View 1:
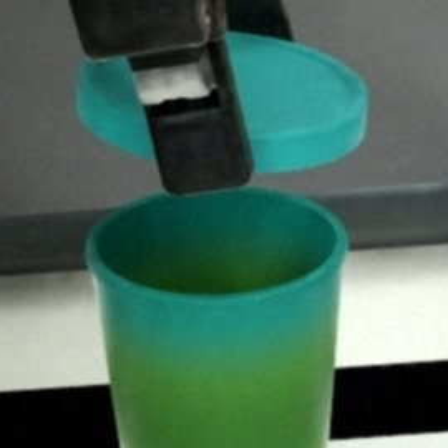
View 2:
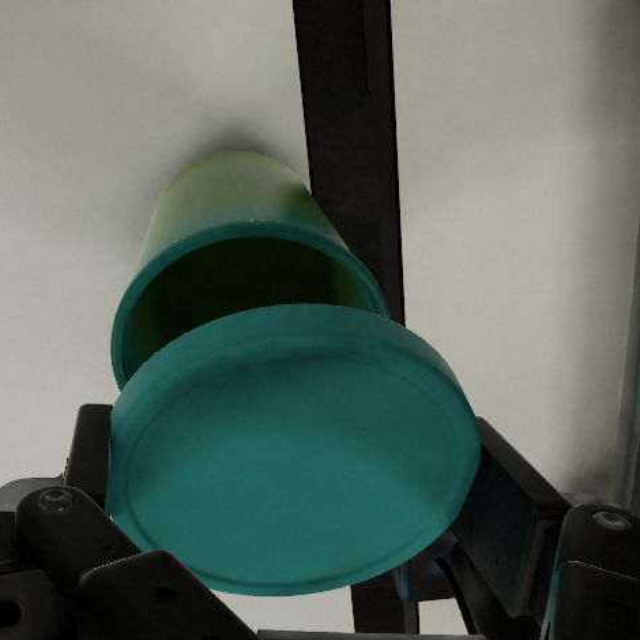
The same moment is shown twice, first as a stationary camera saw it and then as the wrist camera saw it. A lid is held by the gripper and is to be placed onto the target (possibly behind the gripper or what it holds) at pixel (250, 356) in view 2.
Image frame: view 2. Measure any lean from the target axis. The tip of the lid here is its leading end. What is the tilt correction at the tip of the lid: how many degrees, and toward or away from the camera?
6.4° away from the camera
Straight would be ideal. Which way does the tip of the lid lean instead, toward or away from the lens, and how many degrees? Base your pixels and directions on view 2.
Toward the lens, 6.4°
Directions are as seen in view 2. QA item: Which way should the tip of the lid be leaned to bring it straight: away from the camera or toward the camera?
The tip should be leaned 6.4° away from the camera.
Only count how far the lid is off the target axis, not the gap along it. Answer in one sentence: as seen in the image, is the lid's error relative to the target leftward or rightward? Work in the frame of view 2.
Its error is rightward.
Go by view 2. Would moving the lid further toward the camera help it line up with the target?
Yes
